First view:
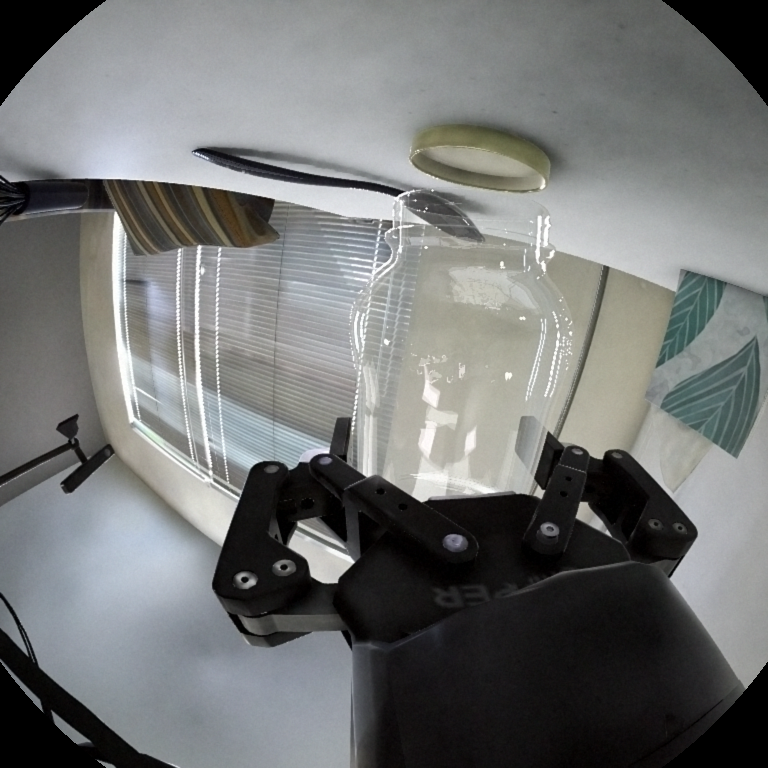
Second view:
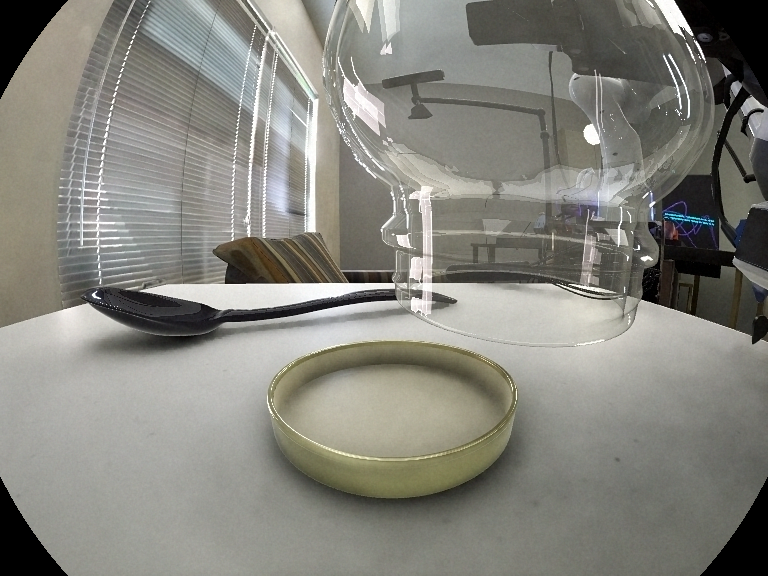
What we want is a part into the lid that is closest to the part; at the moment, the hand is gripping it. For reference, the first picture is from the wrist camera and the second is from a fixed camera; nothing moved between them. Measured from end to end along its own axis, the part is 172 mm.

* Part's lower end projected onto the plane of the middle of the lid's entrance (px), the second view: [506, 383]

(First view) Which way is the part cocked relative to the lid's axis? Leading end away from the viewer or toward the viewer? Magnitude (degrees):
Away, 1°
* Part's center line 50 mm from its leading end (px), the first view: [463, 333]
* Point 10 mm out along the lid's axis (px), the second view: [392, 344]
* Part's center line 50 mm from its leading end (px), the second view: [515, 89]

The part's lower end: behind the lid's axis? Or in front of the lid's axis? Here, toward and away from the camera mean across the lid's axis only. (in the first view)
In front
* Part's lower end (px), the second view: [516, 295]

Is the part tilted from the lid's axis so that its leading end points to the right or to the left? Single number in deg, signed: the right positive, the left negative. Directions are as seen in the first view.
-6

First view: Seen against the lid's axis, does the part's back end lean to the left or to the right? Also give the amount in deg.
Right, 6°
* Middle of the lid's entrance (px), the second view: [392, 379]
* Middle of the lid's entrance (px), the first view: [478, 172]
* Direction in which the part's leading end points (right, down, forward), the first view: [0.04, -0.94, -0.35]
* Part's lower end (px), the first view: [472, 205]
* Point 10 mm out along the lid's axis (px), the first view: [475, 191]
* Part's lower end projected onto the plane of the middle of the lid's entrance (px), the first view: [479, 151]

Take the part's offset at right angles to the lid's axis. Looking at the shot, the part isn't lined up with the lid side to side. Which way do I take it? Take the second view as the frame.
Left

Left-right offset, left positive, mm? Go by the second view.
-30 mm

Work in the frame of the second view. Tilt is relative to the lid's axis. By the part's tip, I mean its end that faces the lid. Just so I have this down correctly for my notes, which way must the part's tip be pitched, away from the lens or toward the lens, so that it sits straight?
Toward

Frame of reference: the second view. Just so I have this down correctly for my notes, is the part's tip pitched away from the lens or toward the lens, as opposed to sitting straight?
Away
